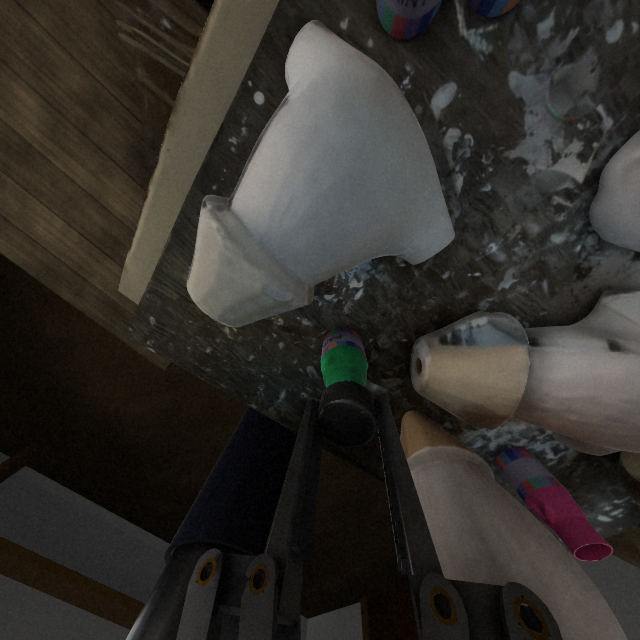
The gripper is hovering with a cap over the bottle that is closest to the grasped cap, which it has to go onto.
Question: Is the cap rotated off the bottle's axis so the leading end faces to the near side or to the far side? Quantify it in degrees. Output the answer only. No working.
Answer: far side, 1°
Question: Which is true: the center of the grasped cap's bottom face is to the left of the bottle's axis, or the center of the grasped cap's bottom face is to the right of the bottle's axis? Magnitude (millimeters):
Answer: right, 1 mm
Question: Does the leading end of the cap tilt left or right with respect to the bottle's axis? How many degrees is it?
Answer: right, 5°
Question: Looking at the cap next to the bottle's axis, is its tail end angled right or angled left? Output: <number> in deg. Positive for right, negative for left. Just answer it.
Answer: -5
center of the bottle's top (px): [346, 398]
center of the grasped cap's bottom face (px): [347, 403]
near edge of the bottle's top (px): [344, 380]
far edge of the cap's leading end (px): [349, 424]
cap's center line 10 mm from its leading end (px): [346, 415]
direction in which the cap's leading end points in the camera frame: [0.17, -0.32, 0.93]
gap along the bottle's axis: 3 mm
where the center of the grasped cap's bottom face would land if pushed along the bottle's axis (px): [347, 400]
